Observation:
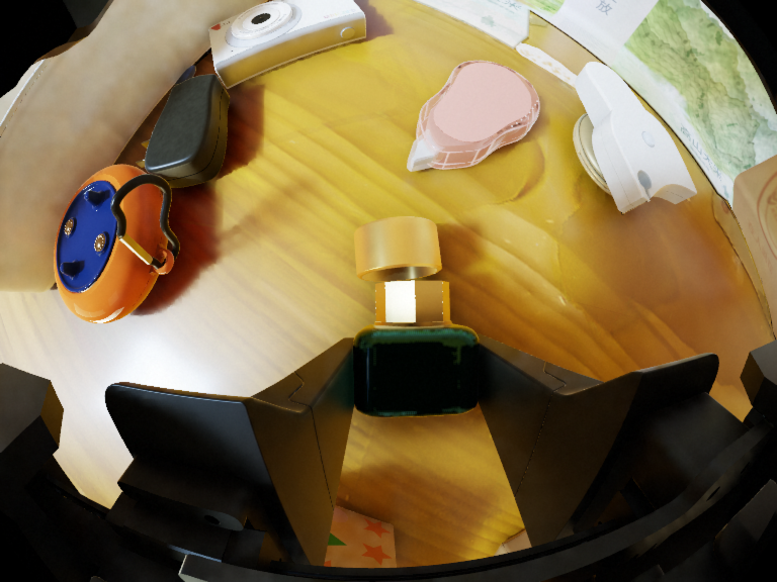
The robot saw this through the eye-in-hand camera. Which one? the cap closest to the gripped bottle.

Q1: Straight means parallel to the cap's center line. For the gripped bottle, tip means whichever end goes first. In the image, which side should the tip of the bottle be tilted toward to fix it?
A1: Left
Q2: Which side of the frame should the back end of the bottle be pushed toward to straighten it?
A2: Right
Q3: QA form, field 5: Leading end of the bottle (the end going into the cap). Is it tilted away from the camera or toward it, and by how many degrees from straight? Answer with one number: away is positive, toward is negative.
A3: -3°
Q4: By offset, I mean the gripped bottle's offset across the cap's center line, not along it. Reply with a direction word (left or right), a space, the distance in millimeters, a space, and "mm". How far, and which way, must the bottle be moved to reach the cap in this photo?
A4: left 4 mm
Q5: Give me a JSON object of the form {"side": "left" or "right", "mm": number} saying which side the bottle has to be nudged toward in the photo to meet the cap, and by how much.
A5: {"side": "left", "mm": 4}
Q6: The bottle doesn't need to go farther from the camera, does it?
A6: Yes, it does.
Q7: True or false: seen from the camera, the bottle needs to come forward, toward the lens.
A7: False
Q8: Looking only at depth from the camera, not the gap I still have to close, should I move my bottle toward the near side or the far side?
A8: Toward the far side.
